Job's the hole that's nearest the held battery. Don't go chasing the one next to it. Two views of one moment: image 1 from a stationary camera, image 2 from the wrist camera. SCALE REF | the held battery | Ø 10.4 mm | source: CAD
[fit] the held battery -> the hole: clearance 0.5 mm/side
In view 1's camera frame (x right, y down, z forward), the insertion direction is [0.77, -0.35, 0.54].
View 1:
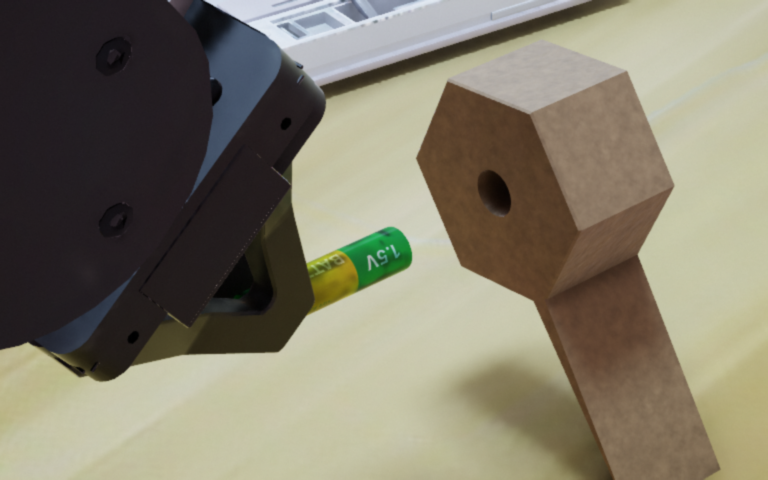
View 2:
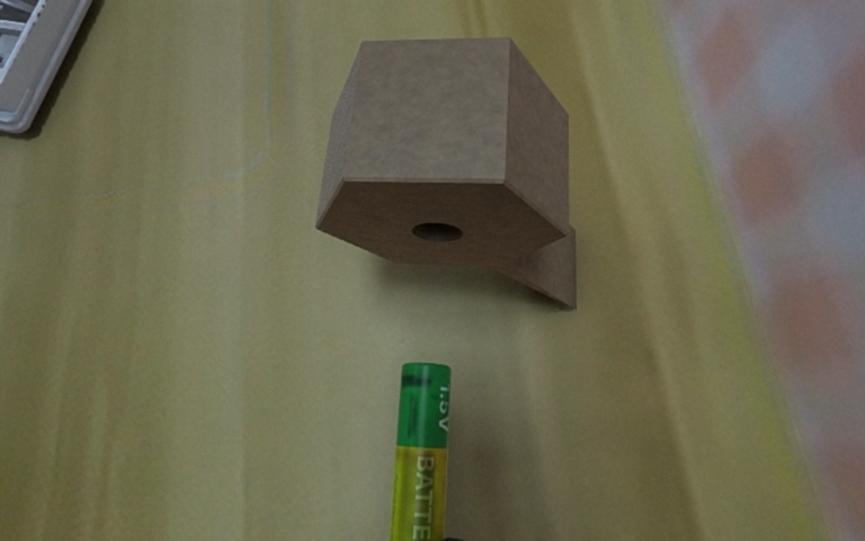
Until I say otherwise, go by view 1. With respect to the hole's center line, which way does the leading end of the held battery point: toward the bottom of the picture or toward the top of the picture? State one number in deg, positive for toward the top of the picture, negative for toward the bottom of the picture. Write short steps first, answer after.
Leading end at (398, 247)
20 mm back along its center line: (329, 278)
If it were straight, that would be at (328, 279)
The difference has a component of 0.2 px toward the top of the picture
At about 4.59 px/mm, that's 0.2 / 4.59 = 0.0 mm
Its tail end leans asin(0.0 / 20) = 0° that way
=> 0
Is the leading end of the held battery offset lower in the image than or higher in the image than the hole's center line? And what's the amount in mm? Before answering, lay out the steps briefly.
Leading end at (398, 247), hole at (494, 193)
Gap along the axis ≈ 28.5 mm
Pushed straight in, it lands at (493, 203)
Its miss has a component of 9.1 px toward the bottom of the picture
Scale that way ≈ 4.37 px/mm
Offset = 9.1 / 4.37 = 2.1 mm
=> Lower, 2.1 mm
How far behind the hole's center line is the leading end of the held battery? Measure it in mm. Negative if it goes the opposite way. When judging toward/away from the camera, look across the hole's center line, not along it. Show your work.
View 1: leading end at (398, 247), hole at (494, 193)
View 2: leading end at (426, 364), hole at (437, 232)
Let g be the gap along the axis, d the offset away from view 1's camera, and s the offset downward in view 1
s ≈ 2.1 mm
In view 1 it looks 24.4 mm out along the axis: 0.82 g + 0.58 d = 24.4
In view 2 it looks -0.1 mm across the axis (right is positive): -0.75 d + 0.66 s = -0.1
Solving: g = 28.4 mm, d = 2.0 mm
=> 2.0
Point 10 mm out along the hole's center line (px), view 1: (461, 208)
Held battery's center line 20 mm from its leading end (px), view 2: (420, 467)
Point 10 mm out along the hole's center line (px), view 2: (434, 276)
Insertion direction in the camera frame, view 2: [0.08, -0.96, 0.28]
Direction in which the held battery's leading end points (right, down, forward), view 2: [0.05, -0.95, 0.30]
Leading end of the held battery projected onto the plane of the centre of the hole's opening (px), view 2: (436, 237)
